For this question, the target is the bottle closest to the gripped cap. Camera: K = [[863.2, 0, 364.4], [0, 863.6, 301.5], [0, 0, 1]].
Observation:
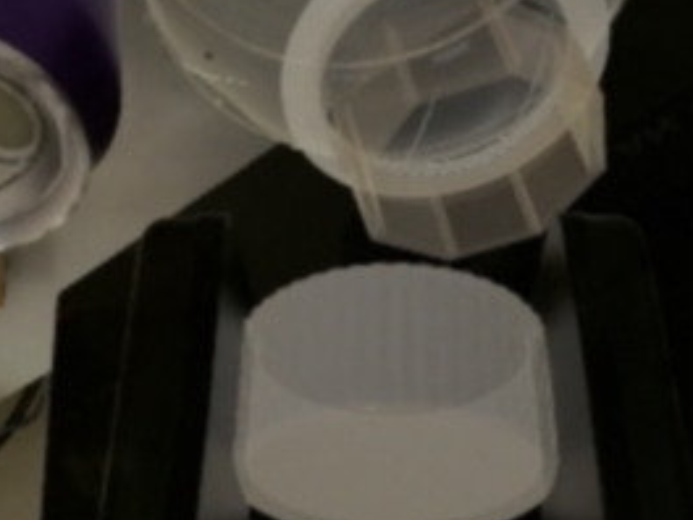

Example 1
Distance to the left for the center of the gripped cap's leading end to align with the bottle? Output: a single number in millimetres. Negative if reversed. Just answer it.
-12.4
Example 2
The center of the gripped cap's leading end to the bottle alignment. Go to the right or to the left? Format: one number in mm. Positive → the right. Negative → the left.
12.4
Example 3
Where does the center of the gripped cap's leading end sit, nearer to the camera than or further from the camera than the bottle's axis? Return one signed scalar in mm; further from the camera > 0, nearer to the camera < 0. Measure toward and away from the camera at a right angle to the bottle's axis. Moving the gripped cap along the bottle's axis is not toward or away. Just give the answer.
12.1
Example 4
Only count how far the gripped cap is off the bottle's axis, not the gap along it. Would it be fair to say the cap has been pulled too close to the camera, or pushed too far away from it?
pushed
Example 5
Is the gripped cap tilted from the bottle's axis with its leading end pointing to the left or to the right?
right
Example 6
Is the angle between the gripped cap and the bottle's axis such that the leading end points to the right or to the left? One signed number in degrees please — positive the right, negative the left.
11
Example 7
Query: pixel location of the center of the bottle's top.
[481, 172]
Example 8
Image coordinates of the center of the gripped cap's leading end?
[392, 353]
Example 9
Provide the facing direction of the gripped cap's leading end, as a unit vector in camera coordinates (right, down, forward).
[0.01, -0.82, 0.57]
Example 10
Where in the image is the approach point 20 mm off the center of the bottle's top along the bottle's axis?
[549, 361]
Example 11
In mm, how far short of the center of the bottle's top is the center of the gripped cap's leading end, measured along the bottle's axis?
7.9 mm
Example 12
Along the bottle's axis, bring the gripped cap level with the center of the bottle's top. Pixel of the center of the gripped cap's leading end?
[376, 288]
